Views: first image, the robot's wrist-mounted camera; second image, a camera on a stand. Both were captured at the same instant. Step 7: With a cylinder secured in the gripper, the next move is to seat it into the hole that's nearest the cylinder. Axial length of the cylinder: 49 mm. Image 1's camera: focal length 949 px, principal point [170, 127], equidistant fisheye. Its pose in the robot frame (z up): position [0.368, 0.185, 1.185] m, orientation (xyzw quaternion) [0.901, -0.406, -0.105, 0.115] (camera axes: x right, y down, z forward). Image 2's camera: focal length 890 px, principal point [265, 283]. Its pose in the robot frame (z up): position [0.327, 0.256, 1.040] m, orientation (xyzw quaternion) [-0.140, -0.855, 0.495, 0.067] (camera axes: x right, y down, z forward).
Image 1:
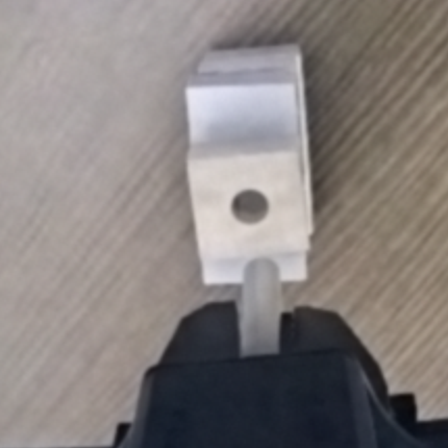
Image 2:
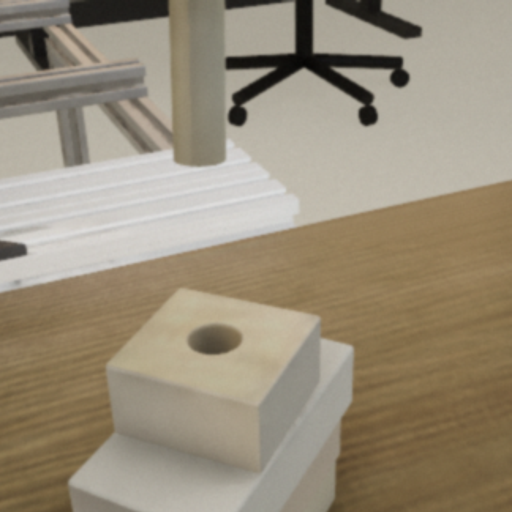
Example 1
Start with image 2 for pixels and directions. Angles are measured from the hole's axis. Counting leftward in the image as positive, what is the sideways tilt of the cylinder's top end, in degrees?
-3°
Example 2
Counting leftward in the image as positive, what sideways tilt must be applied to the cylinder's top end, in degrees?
3°
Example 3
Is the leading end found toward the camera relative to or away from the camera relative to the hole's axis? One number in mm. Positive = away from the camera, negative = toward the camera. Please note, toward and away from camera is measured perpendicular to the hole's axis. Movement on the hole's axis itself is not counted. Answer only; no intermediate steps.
+4.9
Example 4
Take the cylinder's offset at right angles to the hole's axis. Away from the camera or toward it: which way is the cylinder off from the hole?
away
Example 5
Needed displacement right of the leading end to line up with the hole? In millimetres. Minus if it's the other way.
+0.6
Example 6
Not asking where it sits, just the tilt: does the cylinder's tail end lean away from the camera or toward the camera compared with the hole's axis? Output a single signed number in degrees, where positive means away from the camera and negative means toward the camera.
+7
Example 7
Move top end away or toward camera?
toward
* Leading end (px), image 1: [261, 273]
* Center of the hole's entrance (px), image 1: [250, 207]
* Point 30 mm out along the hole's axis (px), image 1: [247, 254]
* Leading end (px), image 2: [199, 159]
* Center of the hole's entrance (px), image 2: [214, 338]
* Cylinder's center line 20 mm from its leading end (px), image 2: [197, 36]
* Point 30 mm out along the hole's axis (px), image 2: [205, 185]
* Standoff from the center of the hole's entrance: 32.6 mm
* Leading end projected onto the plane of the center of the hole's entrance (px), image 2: [210, 324]
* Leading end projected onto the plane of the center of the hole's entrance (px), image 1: [262, 220]
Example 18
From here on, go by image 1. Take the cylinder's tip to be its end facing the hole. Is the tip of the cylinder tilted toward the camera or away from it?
toward
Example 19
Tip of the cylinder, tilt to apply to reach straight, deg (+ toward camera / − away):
-7°
